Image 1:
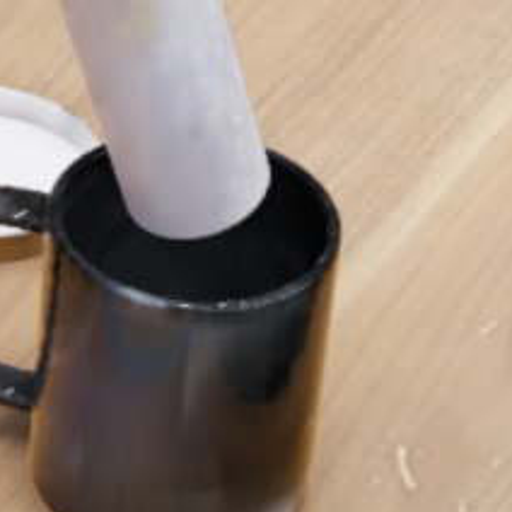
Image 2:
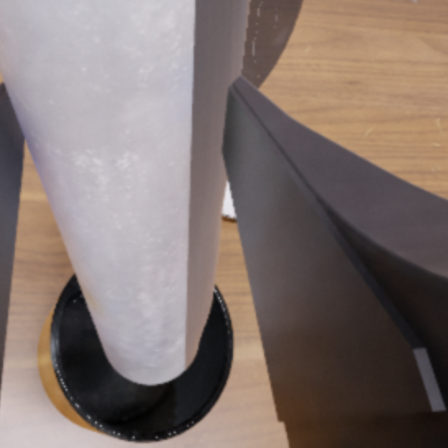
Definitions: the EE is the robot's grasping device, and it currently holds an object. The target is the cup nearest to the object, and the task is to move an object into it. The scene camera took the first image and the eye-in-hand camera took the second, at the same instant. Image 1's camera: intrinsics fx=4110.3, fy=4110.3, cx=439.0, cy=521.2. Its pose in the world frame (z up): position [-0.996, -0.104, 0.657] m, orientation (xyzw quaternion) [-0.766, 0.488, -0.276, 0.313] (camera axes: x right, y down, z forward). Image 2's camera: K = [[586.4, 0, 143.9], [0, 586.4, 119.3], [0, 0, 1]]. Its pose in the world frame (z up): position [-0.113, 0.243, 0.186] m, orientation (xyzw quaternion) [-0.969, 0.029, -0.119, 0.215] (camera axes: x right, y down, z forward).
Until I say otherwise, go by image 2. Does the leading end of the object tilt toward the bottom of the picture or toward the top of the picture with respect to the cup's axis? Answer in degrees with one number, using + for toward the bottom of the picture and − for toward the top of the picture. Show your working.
Leading end at x=150, y=333
50 mm back along its center line: x=146, y=295
If it were straight, that would be at x=179, y=320
The difference has a component of 24.4 px toward the top of the picture
At about 2.62 px/mm, that's 24.4 / 2.62 = 9.3 mm
Its rear end leans asin(9.3 / 50) = 11° that way, so its leading end points toward the bottom of the picture
So: +11
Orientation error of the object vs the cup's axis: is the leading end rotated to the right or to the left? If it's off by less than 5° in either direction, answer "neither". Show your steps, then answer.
Leading end at x=150, y=333
50 mm back along its center line: x=146, y=295
If it were straight, that would be at x=179, y=320
The difference has a component of 31.4 px to the left
At about 2.44 px/mm, that's 31.4 / 2.44 = 12.9 mm
Its rear end leans asin(12.9 / 50) = 15° that way, so its leading end points to the right
So: right
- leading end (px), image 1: x=198, y=187
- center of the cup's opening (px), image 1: x=195, y=215
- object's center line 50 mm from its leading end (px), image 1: x=161, y=69
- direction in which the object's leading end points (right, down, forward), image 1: [0.17, 0.65, 0.74]
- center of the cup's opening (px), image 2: x=145, y=335
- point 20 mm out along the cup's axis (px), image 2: x=155, y=331
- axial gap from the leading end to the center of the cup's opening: 10.8 mm
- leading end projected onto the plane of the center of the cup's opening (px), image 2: x=145, y=335
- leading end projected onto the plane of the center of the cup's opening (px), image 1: x=195, y=215
